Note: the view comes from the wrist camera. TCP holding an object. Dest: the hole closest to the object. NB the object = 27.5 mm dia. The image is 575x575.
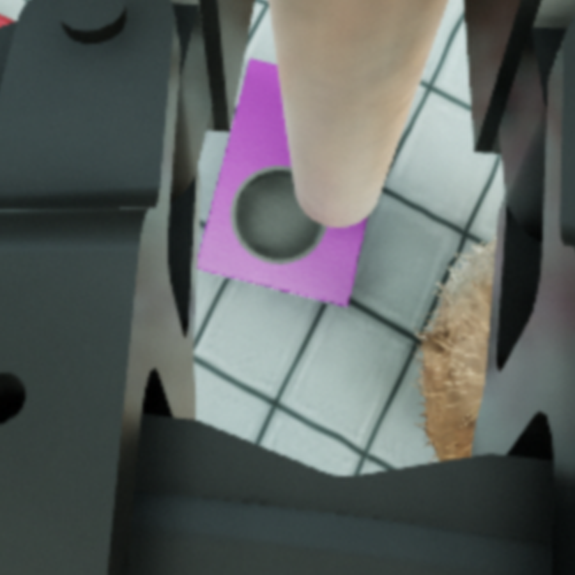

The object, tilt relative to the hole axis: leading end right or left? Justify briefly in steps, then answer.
Leading end at [337, 185]
50 mm back along its center line: [341, 147]
If it were straight, that would be at [354, 162]
The difference has a component of 12.7 px left
At about 3.76 px/mm, that's 12.7 / 3.76 = 3.4 mm
Its top leans asin(3.4 / 50) = 4° that way, so its leading end points right
Final answer: right
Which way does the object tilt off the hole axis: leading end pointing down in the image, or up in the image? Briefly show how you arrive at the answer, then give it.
Leading end at [337, 185]
50 mm back along its center line: [341, 147]
If it were straight, that would be at [354, 162]
The difference has a component of 15.1 px up in the image
At about 3.72 px/mm, that's 15.1 / 3.72 = 4.1 mm
Its top leans asin(4.1 / 50) = 5° that way, so its leading end points down in the image
Final answer: down
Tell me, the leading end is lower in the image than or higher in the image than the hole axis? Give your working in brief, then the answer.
Leading end at [337, 185], hole at [279, 214]
Gap along the axis ≈ 25.3 mm
Pushed straight in, it lands at [330, 194]
Its miss has a component of 19.5 px up in the image
Scale that way ≈ 2.84 px/mm
Offset = 19.5 / 2.84 = 6.9 mm
Final answer: higher
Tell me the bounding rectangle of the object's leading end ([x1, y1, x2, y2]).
[294, 144, 379, 228]
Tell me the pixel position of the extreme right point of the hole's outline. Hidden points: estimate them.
[323, 214]
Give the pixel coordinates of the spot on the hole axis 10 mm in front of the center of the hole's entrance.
[280, 211]
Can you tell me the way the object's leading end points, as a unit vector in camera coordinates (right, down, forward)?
[0.07, 0.31, 0.95]
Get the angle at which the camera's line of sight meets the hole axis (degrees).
5°
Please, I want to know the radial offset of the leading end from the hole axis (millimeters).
19.5 mm
